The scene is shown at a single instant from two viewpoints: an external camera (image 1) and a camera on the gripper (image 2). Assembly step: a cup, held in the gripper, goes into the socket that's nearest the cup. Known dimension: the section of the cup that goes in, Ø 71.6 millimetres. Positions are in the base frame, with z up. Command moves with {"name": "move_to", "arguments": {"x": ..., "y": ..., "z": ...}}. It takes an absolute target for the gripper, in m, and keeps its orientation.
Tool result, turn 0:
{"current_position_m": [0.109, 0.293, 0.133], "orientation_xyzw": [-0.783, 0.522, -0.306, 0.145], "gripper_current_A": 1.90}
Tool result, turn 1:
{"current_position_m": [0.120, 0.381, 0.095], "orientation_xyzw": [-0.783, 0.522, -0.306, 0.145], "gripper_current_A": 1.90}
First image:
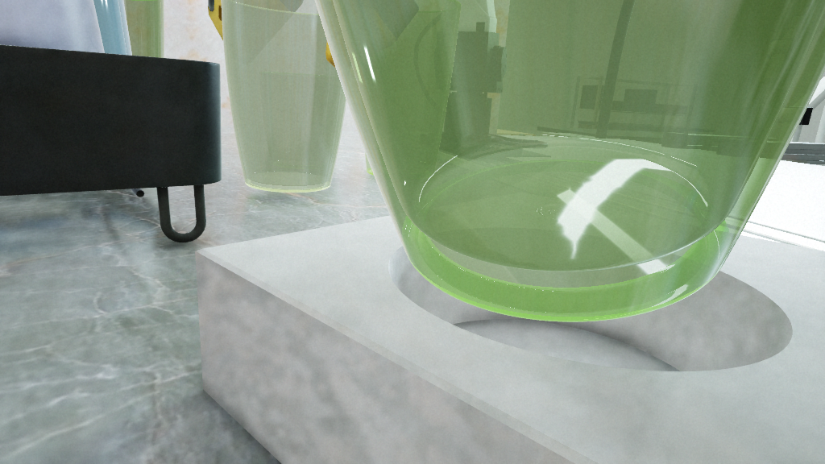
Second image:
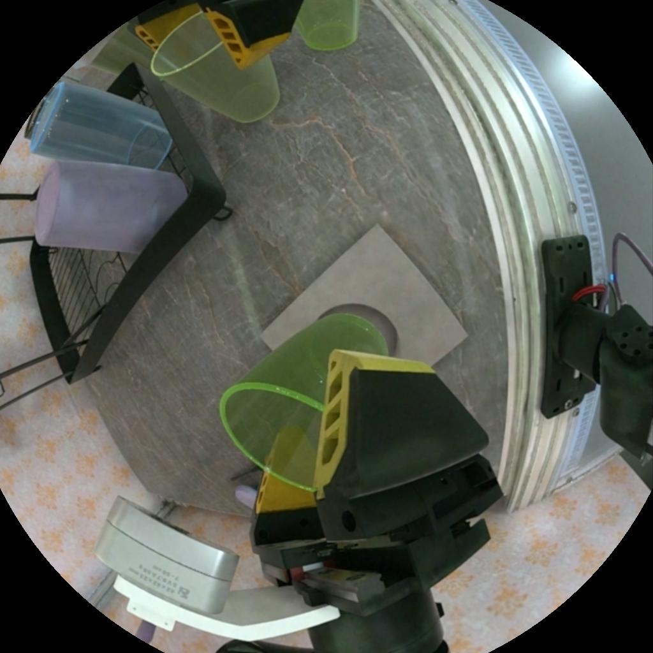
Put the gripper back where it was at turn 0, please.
{"name": "move_to", "arguments": {"x": 0.109, "y": 0.293, "z": 0.133}}
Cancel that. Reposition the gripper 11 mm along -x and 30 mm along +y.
{"name": "move_to", "arguments": {"x": 0.109, "y": 0.411, "z": 0.095}}
